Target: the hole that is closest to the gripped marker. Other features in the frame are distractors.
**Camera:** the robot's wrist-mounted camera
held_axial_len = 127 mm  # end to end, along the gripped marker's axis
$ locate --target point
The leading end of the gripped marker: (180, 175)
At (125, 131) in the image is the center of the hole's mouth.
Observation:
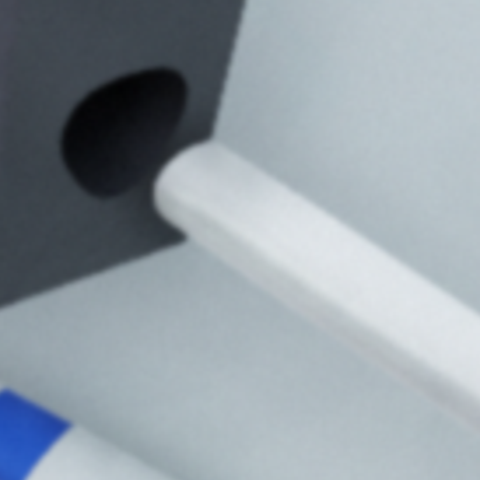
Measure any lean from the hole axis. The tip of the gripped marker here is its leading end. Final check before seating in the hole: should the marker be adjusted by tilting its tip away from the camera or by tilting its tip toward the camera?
It should be adjusted by tilting its tip 9° away from the camera.
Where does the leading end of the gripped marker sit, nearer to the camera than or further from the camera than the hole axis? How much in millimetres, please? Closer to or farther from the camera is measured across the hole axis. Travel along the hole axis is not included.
13 mm further
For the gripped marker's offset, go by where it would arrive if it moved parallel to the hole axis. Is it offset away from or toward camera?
Away
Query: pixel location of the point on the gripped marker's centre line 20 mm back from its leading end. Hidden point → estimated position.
(307, 261)
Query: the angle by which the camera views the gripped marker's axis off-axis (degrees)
67
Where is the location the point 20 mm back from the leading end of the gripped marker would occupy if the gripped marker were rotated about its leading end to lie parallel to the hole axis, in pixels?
(297, 260)
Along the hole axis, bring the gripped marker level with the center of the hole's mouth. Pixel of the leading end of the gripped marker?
(173, 170)
